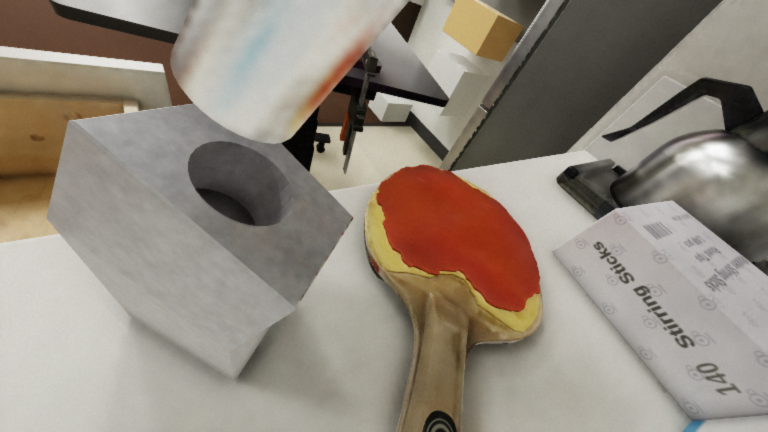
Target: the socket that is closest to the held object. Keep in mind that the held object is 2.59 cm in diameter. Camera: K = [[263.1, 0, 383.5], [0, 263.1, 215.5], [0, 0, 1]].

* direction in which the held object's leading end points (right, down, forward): [-0.72, 0.51, 0.46]
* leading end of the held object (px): [239, 100]
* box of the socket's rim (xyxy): [187, 141, 293, 226]
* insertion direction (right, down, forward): [-0.72, 0.52, 0.47]
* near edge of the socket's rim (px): [227, 217]
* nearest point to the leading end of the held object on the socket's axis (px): [286, 136]
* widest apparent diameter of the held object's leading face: 144 px
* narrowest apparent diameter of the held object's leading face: 61 px
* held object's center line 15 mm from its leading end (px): [275, 45]
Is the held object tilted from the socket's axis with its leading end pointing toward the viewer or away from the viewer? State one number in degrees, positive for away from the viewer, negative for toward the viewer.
0
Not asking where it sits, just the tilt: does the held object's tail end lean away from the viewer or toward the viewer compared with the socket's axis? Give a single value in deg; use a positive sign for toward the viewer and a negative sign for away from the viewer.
0
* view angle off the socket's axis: 47 deg
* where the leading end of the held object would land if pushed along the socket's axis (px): [204, 154]
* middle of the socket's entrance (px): [248, 182]
